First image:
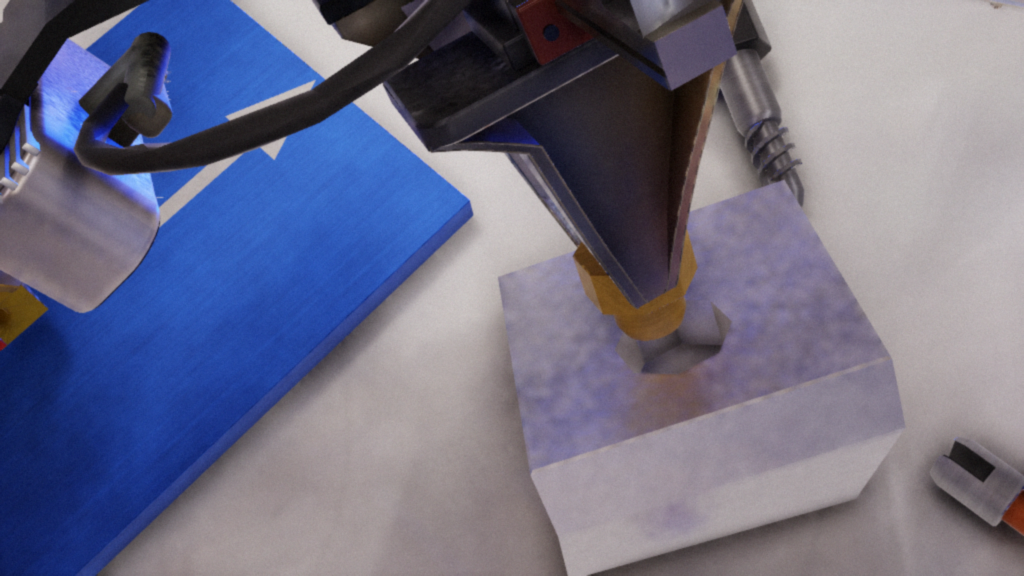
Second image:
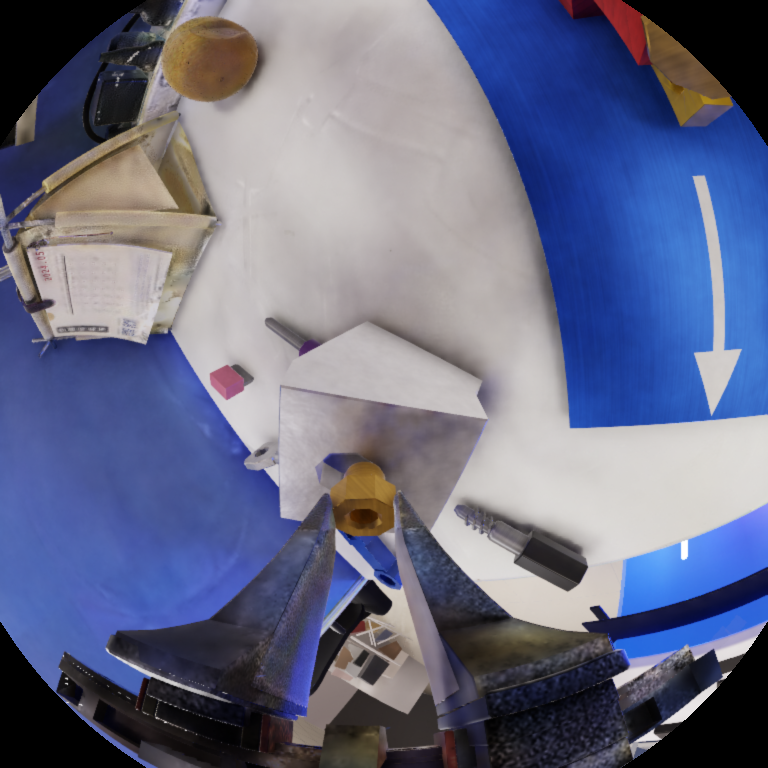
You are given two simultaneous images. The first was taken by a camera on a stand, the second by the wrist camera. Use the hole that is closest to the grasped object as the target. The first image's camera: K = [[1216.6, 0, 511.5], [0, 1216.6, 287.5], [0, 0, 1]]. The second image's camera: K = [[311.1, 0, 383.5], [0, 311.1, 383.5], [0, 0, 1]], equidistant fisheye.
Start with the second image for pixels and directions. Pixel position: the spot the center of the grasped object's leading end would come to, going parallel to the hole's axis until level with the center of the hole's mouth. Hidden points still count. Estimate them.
(364, 472)

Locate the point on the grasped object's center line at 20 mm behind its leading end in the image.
(363, 514)

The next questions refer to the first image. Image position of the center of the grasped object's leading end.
(653, 321)

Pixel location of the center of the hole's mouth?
(672, 335)

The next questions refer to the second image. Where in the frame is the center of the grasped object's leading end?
(364, 473)

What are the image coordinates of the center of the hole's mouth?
(347, 475)

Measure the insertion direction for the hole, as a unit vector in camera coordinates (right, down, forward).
[-0.02, -0.49, 0.87]

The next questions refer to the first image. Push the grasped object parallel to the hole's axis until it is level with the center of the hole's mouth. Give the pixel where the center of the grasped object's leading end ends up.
(654, 322)

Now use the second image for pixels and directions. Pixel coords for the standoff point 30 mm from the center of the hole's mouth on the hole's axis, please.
(341, 539)

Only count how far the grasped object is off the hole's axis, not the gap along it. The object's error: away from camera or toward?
Toward the camera.

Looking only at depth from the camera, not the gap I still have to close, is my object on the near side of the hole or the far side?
It's on the near side.

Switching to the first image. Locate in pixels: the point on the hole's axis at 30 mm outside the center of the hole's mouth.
(636, 224)
